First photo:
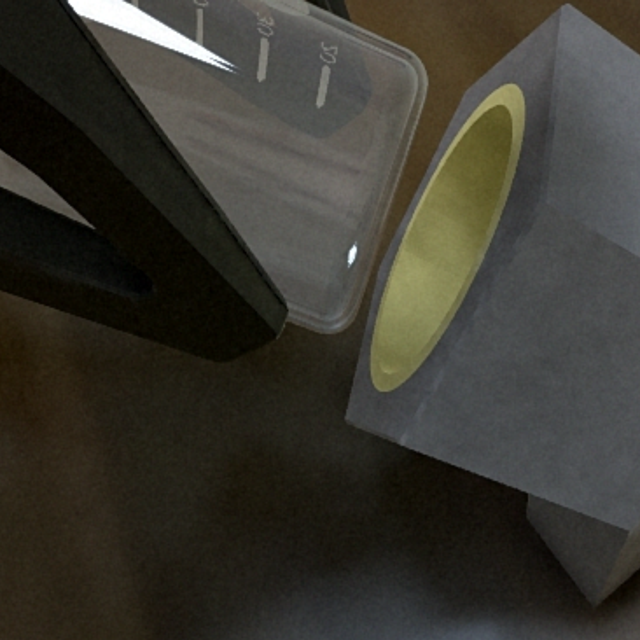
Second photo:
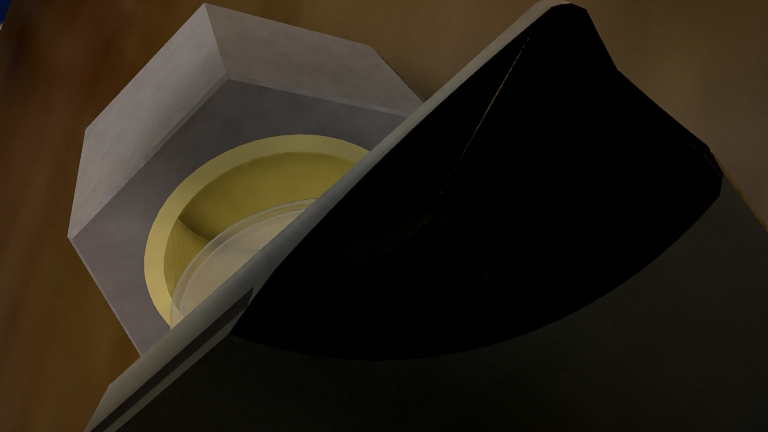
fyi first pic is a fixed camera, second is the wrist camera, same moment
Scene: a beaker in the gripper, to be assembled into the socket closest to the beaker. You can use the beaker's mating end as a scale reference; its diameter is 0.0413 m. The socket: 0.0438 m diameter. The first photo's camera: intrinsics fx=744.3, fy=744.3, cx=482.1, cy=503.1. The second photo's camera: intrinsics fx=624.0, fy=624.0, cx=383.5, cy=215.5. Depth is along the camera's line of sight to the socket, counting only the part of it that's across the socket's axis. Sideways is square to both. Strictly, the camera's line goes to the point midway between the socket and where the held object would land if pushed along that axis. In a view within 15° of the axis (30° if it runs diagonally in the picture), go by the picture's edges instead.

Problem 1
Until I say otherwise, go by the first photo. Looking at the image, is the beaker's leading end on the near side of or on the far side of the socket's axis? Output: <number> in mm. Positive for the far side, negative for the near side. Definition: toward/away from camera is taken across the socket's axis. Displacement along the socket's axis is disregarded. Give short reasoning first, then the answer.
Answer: The first photo: leading end at [390, 211], socket at [437, 243]
The second photo: leading end at [294, 279], socket at [290, 259]
Let g be the gap along the axis, d the offset away from the first photo's camera, and s the offset downward in the first photo
s ≈ -1.1 mm
In the first photo it looks 8.2 mm out along the axis: 0.97 g + 0.25 d = 8.2
In the second photo it looks 3.4 mm out along the axis: 0.61 g + 0.77 d + 0.19 s = 3.4
Solving: g = 9.1 mm, d = -2.5 mm
Final answer: -2.5
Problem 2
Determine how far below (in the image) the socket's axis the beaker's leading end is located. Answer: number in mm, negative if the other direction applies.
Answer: -1.1
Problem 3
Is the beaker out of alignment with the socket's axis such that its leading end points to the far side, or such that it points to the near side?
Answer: near side
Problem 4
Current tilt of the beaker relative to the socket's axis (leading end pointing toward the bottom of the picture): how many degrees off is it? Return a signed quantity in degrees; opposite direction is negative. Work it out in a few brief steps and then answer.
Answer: Leading end at [390, 211]
30 mm back along its center line: [187, 127]
If it were straight, that would be at [185, 104]
The difference has a component of 19.6 px toward the bottom of the picture
At about 7.69 px/mm, that's 19.6 / 7.69 = 2.5 mm
Its tail end leans asin(2.5 / 30) = 5° that way, so its leading end points toward the top of the picture
Final answer: -5
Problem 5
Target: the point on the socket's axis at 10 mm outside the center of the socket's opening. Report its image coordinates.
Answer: [379, 213]
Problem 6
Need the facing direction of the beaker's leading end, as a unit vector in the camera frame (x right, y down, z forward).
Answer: [0.93, 0.30, 0.23]
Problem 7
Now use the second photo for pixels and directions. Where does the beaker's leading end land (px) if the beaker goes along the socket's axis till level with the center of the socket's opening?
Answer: [284, 249]
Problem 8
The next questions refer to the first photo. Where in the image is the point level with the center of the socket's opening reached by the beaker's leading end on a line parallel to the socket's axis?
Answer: [443, 238]
